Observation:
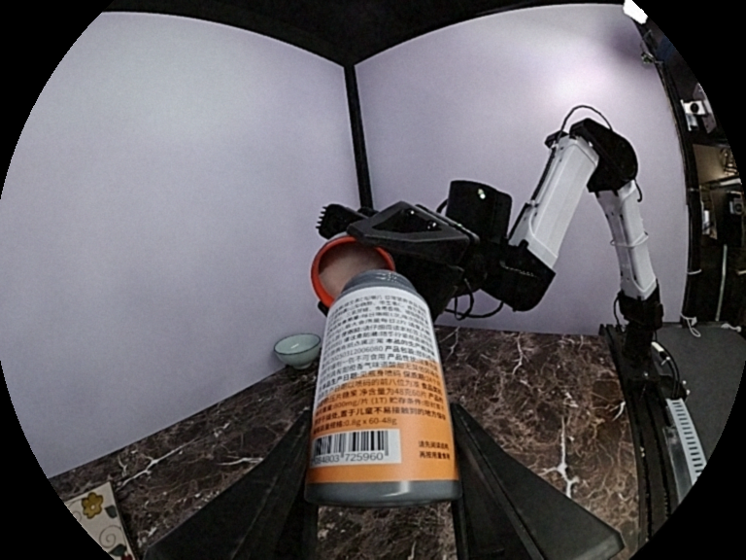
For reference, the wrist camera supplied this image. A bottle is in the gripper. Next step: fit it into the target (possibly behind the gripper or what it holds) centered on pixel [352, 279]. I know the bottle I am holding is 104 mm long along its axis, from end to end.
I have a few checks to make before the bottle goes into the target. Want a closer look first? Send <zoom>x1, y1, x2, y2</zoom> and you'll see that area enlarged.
<zoom>190, 140, 600, 550</zoom>
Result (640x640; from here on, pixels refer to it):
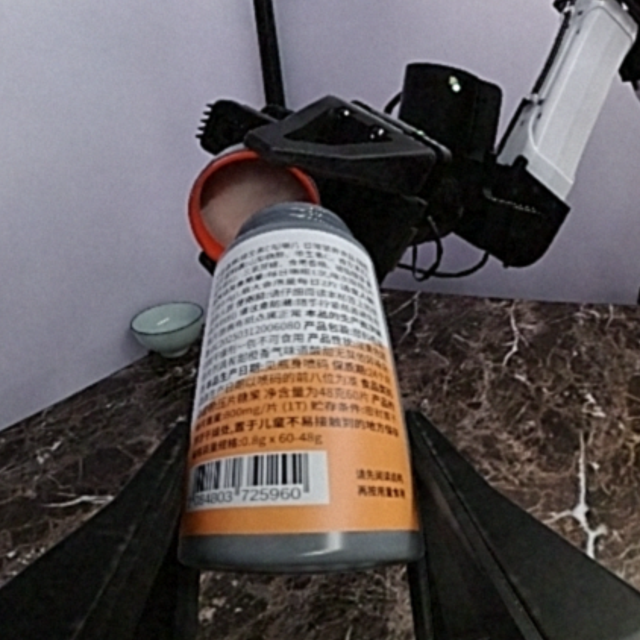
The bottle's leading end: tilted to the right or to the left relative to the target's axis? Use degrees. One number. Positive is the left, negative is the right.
+2
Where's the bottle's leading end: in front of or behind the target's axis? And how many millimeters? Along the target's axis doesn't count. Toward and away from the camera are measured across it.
Behind, 5.7 mm
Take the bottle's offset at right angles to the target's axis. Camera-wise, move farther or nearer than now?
Nearer
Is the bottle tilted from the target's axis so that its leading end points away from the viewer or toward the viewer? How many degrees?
Toward, 15 degrees
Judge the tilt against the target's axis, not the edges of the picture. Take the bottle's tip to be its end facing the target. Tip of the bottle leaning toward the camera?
Yes
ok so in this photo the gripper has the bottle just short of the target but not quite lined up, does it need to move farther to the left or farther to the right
farther to the left
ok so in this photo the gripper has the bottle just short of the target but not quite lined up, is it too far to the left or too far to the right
too far to the right
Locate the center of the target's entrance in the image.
(253, 218)
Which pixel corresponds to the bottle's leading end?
(293, 248)
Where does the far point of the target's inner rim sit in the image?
(250, 271)
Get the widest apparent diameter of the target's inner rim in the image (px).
122 px
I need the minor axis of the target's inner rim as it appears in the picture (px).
111 px
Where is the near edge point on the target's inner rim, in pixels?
(256, 158)
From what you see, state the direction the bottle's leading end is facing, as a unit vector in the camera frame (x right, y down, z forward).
[0.00, -0.62, 0.79]
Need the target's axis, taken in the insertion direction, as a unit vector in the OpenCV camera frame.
[0.01, -0.39, 0.92]
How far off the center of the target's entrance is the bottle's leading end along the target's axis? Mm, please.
11.5 mm
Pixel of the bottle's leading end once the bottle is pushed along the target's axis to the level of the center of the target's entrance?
(293, 234)
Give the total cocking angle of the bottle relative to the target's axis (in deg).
15 degrees
